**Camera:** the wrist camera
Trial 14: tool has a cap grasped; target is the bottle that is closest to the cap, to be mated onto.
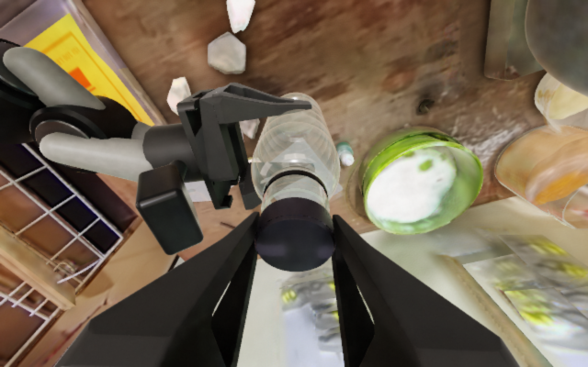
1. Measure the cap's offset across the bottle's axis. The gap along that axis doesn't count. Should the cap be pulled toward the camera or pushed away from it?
pulled

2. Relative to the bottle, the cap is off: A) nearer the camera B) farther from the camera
B
